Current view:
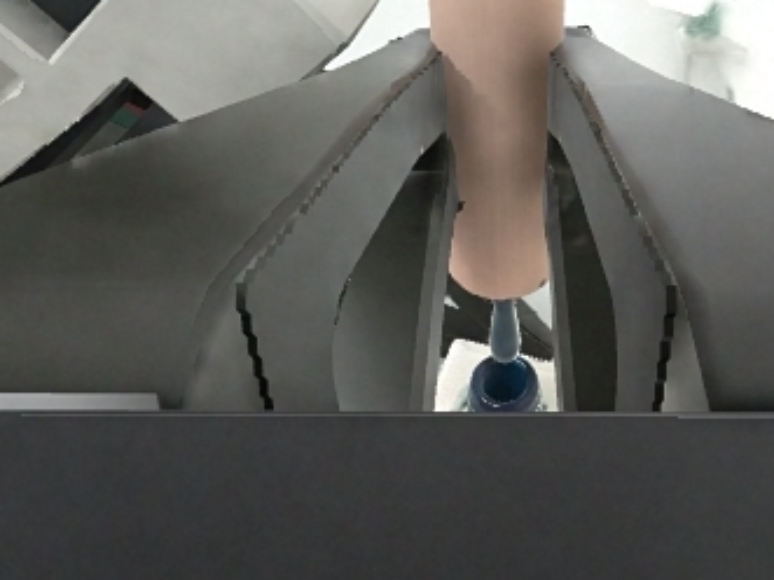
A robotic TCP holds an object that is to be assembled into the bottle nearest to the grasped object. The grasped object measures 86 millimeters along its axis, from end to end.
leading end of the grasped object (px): (505, 354)
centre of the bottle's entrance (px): (504, 379)
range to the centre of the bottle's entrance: 15.0 cm
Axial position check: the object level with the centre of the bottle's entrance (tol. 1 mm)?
no
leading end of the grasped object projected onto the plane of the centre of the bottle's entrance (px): (505, 388)
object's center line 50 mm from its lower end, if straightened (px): (500, 111)
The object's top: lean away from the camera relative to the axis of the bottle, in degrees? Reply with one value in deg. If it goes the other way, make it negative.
-1
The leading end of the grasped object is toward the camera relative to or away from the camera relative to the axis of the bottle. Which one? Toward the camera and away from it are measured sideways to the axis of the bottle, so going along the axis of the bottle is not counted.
toward
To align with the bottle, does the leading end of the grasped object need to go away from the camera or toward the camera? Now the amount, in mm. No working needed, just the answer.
away, 1.7 mm
